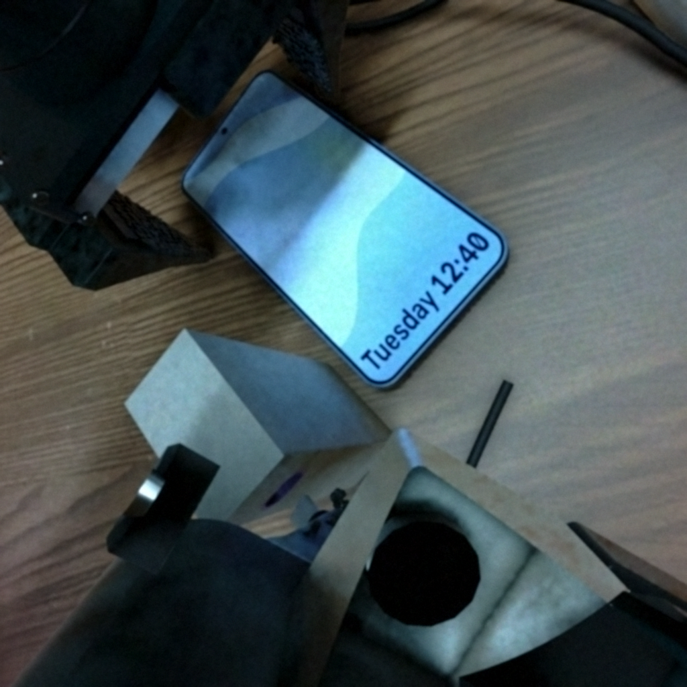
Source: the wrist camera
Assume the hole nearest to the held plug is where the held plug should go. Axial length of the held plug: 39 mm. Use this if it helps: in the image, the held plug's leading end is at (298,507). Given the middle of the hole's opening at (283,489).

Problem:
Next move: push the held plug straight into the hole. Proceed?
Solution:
Not yet. Tilt the held plug's back end 25° to the far side, pivoting on its leading end. Then slide it straight in.
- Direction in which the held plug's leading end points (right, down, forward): [-0.55, -0.41, 0.73]
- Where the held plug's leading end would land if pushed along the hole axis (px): (285,489)
